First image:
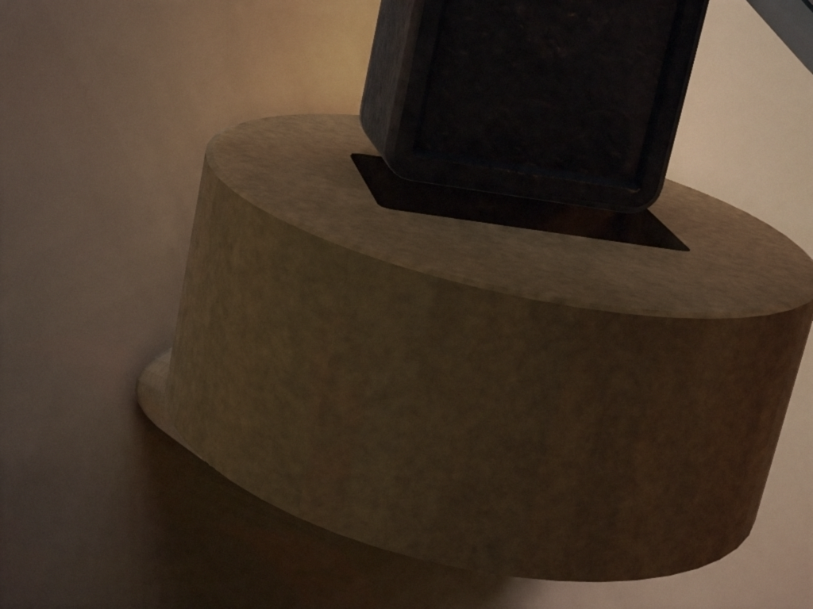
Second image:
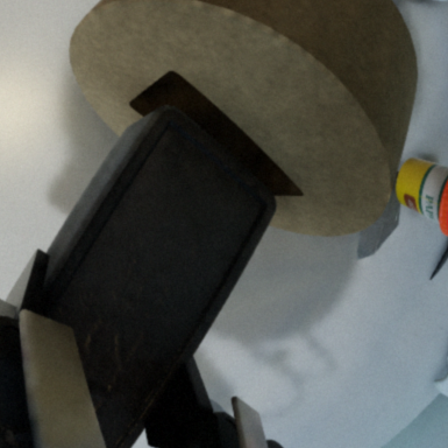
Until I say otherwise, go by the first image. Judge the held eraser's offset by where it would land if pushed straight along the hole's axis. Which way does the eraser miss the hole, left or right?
left
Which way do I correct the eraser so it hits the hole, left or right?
right
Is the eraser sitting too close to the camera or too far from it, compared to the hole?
Too far
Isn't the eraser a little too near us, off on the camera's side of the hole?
No
